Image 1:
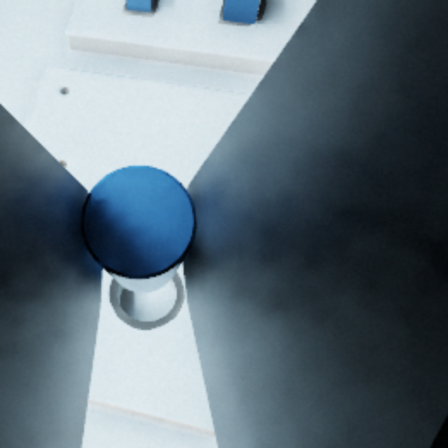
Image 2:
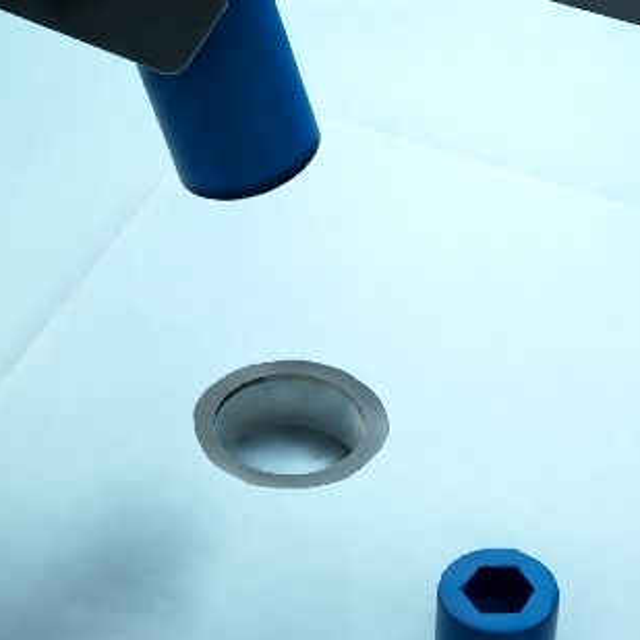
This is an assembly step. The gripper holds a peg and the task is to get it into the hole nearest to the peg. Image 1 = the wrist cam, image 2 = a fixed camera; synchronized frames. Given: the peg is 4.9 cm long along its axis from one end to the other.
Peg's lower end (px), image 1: (143, 257)
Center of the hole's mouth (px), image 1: (146, 292)
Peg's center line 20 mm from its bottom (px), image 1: (141, 247)
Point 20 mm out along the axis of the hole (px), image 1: (144, 267)
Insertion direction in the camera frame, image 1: [0.09, 0.40, 0.91]
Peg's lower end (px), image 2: (250, 156)
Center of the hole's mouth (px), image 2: (289, 423)
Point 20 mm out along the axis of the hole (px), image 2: (291, 288)
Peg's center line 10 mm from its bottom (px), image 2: (223, 81)
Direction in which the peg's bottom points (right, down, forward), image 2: [0.23, 0.73, 0.65]
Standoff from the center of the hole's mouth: 37.7 mm
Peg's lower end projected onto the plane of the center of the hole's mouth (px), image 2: (249, 420)
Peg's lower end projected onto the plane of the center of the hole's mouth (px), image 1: (148, 308)
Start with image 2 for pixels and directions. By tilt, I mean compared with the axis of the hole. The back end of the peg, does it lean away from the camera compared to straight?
Yes
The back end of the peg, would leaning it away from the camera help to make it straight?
No
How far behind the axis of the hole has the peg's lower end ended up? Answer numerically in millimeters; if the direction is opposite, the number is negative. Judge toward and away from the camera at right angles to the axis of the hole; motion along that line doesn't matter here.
0.4
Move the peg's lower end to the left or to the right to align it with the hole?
Right
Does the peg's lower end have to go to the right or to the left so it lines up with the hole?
Right
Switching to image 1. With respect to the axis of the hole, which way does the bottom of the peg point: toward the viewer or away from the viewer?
Away
